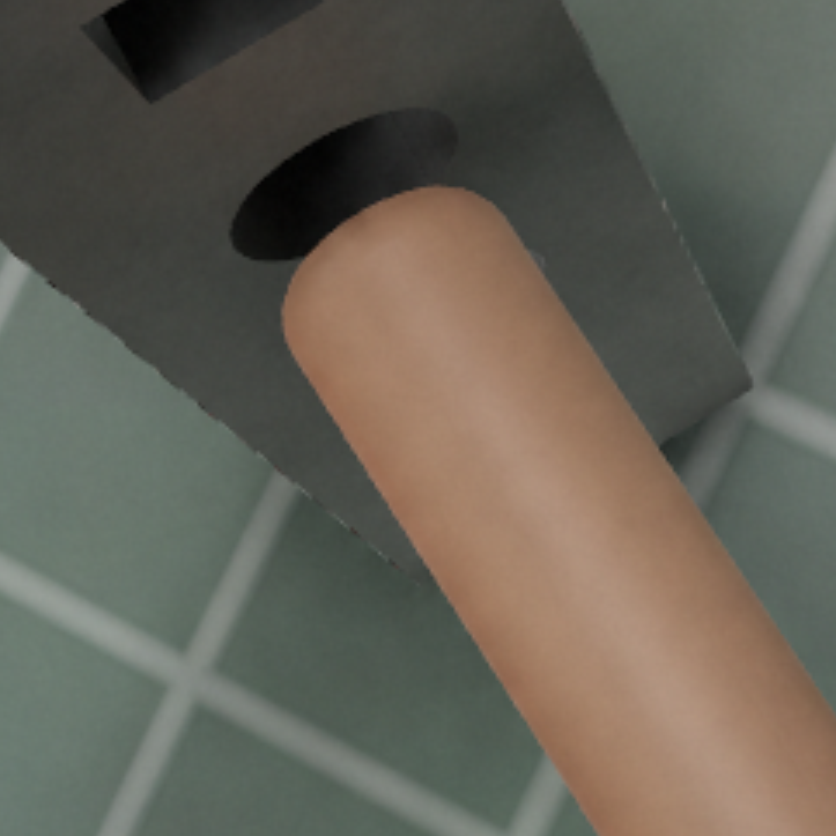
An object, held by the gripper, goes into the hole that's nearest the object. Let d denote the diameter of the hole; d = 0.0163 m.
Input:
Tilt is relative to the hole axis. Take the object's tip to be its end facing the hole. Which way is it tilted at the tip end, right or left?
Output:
left
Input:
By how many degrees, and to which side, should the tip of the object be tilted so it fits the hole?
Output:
3° to the right
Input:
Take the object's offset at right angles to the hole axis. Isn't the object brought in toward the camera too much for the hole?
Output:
Yes
